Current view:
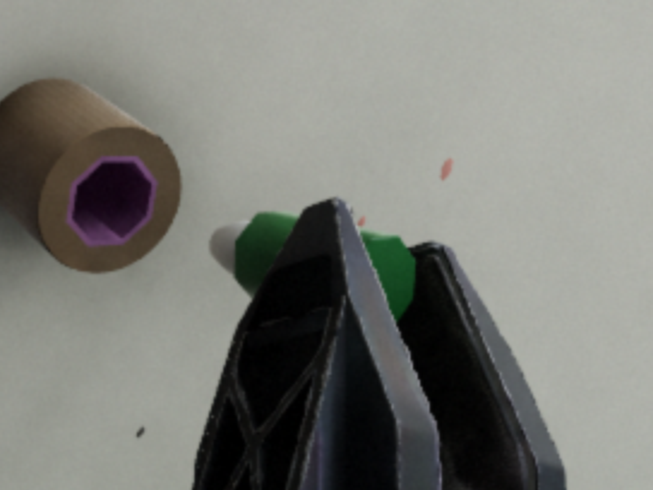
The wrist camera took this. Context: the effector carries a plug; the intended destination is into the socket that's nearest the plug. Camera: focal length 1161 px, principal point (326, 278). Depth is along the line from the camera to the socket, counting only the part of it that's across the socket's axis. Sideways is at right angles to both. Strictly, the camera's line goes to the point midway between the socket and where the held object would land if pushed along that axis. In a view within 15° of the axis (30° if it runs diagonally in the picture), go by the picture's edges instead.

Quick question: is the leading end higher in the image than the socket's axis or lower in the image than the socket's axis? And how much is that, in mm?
higher, 4.6 mm
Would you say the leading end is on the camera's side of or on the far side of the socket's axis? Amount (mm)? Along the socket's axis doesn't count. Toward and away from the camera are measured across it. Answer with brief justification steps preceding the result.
Leading end at (222, 243), socket at (112, 201)
Gap along the axis ≈ 20.8 mm
Pushed straight in, it lands at (145, 185)
Its miss has a component of 16.0 px away from the camera
Scale that way ≈ 5.82 px/mm
Offset = 16.0 / 5.82 = 2.7 mm
Answer: far side, 2.7 mm
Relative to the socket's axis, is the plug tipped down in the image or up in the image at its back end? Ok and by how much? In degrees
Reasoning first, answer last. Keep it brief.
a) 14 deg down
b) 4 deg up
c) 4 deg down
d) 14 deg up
Leading end at (222, 243)
20 mm back along its center line: (328, 270)
If it were straight, that would be at (311, 310)
The difference has a component of 41.5 px up in the image
At about 8.48 px/mm, that's 41.5 / 8.48 = 4.9 mm
Its back end leans asin(4.9 / 20) = 14° that way, so its leading end points down in the image
Answer: d
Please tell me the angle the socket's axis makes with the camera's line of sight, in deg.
36 deg
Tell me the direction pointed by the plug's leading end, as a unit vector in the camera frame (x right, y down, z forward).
[-0.69, -0.18, 0.70]
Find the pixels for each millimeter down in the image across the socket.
7.1
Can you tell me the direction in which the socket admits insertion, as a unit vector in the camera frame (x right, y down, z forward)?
[-0.59, -0.42, 0.69]
